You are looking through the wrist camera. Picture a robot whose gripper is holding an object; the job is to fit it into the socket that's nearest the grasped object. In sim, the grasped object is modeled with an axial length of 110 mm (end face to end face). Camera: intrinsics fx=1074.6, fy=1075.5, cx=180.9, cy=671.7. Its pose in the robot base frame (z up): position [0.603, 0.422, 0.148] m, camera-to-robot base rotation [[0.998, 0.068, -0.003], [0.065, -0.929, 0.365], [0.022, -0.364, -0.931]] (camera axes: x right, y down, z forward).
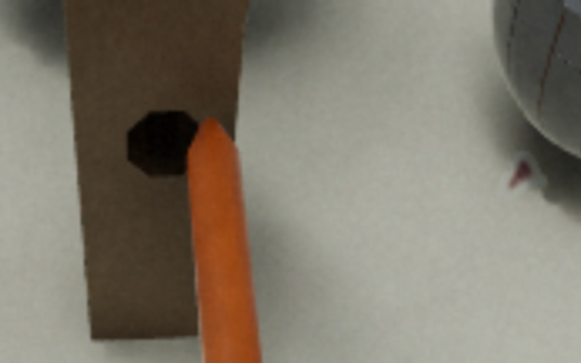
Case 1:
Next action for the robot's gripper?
Tilt the object's back end 4° further from the camera, pivoting on its leading end. Move the object 0.0059 m to the left and 0.0044 m further from the camera. Then slide it straight in.
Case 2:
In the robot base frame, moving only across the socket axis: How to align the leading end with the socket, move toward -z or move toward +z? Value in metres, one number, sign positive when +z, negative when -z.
-0.0051
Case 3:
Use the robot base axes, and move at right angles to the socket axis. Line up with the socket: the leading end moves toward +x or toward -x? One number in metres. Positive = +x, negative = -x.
-0.0054
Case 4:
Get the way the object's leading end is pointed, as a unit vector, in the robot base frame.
[-0.12, 0.99, -0.07]
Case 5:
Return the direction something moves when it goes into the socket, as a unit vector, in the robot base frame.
[-0.13, 0.99, 0.00]
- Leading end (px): (210, 127)
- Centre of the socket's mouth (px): (166, 145)
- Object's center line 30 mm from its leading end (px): (226, 304)
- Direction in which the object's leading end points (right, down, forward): [-0.05, -0.90, 0.43]
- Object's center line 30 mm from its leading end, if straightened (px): (230, 316)
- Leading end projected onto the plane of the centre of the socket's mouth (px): (208, 111)
